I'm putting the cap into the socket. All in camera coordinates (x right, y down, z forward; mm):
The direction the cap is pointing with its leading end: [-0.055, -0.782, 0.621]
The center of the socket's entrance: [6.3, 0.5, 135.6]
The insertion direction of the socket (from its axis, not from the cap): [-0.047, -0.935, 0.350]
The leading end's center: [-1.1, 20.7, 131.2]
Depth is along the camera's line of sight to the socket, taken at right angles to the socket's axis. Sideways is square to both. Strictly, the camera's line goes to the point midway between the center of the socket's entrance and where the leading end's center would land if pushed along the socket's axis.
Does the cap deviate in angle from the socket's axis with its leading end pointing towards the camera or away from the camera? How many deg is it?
Away, 18°
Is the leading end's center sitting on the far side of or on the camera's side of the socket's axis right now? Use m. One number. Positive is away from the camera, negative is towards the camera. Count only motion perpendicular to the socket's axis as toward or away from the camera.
+0.0027
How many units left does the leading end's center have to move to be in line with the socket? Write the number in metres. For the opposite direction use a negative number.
-0.0084
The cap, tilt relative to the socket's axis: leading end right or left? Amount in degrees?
Left, 1°
